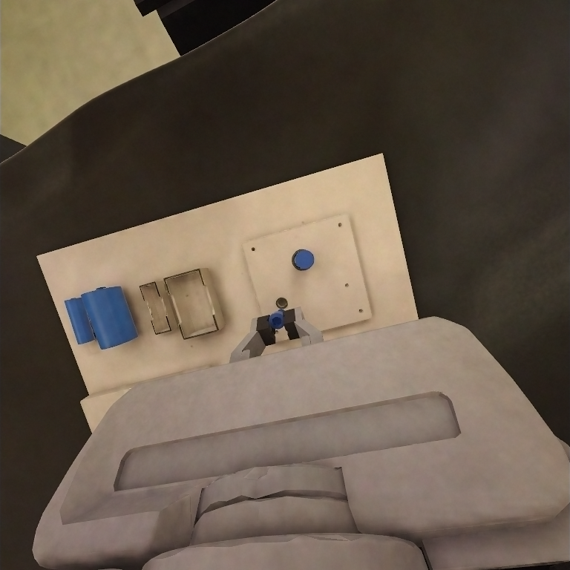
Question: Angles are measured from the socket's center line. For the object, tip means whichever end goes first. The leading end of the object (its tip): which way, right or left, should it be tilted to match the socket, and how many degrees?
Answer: Left, 4°
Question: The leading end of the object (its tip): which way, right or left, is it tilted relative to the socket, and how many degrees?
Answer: Right, 4°
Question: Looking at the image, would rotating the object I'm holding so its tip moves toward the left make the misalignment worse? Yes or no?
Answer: No
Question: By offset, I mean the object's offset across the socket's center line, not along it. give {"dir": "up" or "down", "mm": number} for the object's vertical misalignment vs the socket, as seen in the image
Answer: {"dir": "down", "mm": 3.1}
